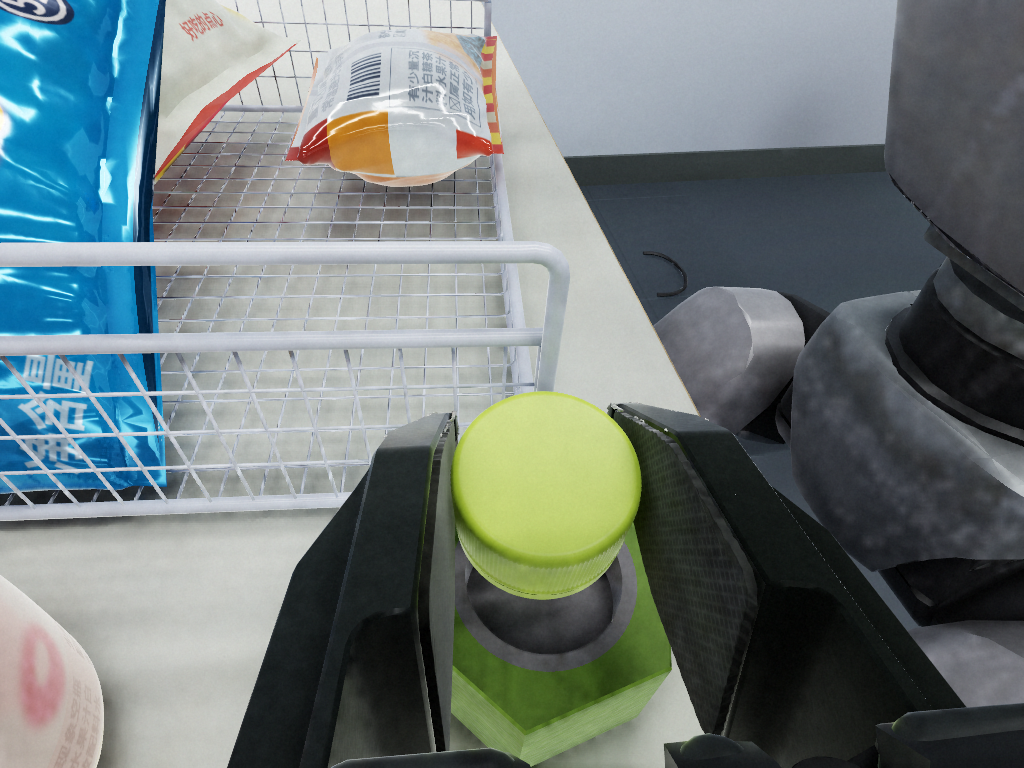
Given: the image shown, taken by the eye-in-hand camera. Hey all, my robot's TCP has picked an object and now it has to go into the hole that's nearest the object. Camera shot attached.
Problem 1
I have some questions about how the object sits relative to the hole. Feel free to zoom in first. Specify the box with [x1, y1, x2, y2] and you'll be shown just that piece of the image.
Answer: [370, 350, 740, 720]
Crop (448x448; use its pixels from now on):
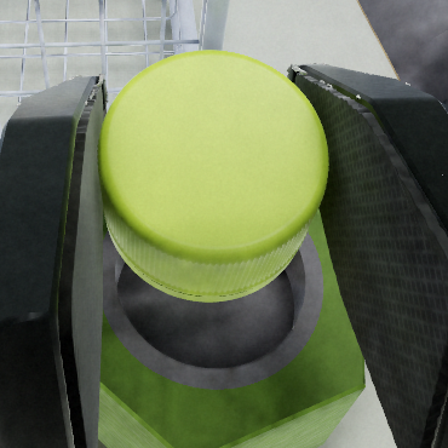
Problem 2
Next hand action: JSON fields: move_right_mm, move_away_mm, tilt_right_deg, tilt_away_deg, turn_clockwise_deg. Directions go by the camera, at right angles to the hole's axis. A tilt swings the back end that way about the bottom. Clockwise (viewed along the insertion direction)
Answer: {"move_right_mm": 2.6, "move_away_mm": -0.2, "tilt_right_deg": 0, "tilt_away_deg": 10, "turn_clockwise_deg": 0}
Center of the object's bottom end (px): (205, 197)
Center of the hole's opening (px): (210, 269)
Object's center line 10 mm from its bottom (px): (209, 169)
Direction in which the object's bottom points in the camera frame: [-0.02, 0.56, 0.83]
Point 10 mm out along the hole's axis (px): (215, 240)
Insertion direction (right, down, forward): [-0.04, 0.69, 0.72]
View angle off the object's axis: 21.4 degrees
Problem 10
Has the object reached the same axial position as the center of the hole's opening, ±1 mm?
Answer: No
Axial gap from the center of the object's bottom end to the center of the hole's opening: 21.3 mm
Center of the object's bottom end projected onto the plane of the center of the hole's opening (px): (195, 265)
